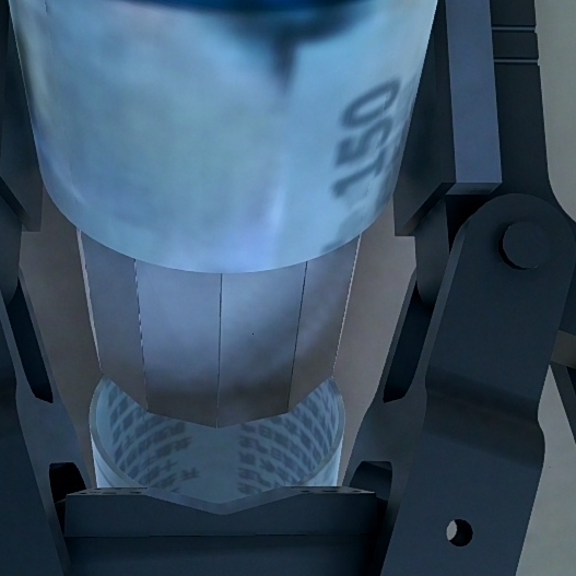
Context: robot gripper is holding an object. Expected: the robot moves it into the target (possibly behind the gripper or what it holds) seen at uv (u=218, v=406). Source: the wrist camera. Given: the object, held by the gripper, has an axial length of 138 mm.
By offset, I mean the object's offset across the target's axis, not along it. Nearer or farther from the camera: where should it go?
farther

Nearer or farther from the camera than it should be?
nearer

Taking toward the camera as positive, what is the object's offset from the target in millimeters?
3.3 mm

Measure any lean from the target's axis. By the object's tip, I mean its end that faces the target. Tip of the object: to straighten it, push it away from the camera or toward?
Toward

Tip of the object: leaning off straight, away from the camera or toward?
Away

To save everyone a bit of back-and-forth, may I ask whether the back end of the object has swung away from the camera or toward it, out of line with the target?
Toward
